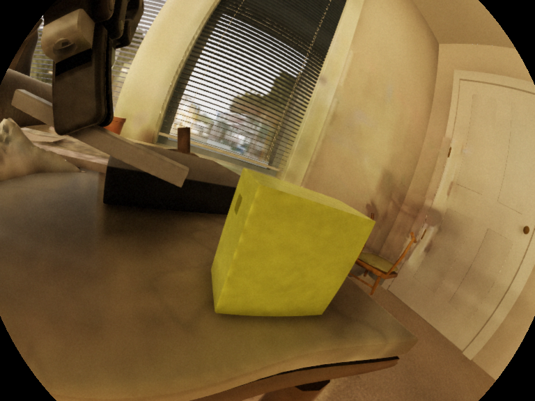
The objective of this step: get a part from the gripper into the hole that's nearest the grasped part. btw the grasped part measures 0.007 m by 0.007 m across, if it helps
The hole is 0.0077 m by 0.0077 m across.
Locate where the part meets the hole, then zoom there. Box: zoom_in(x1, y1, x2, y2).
zoom_in(80, 110, 260, 290)
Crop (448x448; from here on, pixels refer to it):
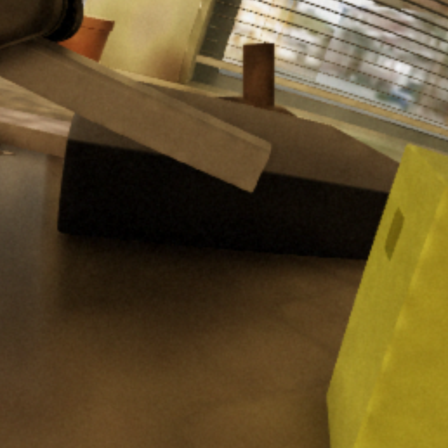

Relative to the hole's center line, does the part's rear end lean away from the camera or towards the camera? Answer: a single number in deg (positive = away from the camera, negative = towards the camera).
-9

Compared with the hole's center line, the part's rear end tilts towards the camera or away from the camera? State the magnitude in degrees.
towards, 9°

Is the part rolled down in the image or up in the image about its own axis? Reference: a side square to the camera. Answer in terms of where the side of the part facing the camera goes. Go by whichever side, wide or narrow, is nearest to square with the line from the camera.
down

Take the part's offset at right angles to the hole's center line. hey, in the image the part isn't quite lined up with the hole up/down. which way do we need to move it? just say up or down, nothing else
down

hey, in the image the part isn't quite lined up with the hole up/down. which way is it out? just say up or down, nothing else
up
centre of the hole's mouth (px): x=393, y=233
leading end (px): x=261, y=167
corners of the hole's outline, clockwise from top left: x=397, y=204, x=405, y=219, x=389, y=263, x=383, y=246
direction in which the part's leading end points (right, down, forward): [0.79, 0.37, 0.49]
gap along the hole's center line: 23.1 mm
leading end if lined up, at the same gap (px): x=253, y=195
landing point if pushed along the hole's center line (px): x=401, y=207
